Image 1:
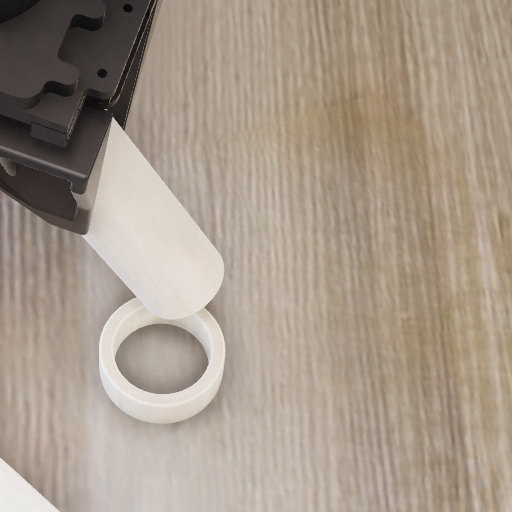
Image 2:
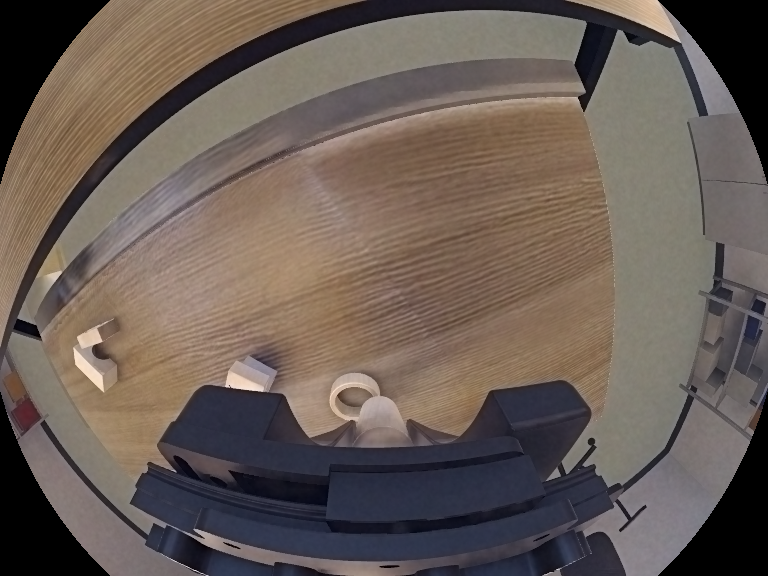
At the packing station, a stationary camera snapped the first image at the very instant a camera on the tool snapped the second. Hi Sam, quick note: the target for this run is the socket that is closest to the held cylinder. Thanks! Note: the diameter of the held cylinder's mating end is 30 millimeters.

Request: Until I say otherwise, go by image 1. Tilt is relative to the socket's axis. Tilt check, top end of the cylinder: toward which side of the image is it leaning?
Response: Left

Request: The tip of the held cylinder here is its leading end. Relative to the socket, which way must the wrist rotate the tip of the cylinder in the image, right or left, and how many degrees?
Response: Left, 28 degrees

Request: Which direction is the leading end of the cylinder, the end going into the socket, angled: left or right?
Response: right

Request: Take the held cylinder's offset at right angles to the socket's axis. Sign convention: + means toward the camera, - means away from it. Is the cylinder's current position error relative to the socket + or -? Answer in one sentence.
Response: The error is -.

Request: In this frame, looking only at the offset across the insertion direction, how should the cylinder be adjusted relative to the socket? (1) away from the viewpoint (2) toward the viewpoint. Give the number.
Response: 2

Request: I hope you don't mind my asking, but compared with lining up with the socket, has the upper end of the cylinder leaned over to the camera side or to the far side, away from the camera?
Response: Far side

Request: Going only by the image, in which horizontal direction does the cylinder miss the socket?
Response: Rightward

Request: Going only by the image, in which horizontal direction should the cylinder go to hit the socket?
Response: Leftward

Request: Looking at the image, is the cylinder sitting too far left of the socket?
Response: No
